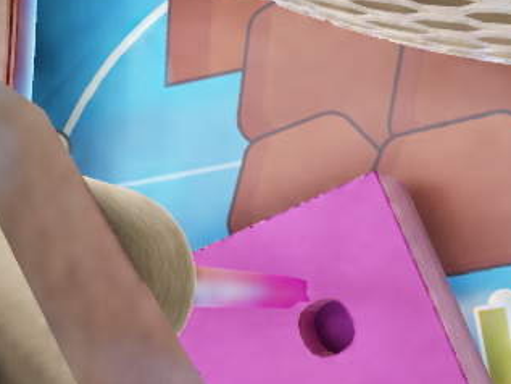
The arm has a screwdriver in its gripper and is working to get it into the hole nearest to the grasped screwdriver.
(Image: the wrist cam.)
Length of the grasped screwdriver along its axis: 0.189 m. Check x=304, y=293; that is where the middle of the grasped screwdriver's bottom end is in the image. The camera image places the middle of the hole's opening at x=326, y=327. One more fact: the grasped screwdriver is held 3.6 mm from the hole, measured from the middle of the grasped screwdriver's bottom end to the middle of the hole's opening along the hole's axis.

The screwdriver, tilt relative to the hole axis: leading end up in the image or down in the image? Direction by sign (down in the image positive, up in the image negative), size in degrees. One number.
1

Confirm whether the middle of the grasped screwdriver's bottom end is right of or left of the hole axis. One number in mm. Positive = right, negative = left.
-2.5

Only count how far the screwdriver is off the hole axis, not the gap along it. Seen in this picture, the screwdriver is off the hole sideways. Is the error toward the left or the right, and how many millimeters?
Toward the left, 2.5 mm

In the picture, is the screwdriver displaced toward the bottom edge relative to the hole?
No

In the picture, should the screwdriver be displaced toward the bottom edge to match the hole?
Yes

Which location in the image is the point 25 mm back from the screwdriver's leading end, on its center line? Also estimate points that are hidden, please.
x=258, y=290

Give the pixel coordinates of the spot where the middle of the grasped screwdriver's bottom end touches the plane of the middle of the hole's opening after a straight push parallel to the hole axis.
x=310, y=293

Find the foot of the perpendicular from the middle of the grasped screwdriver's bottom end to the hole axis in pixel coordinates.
x=320, y=328
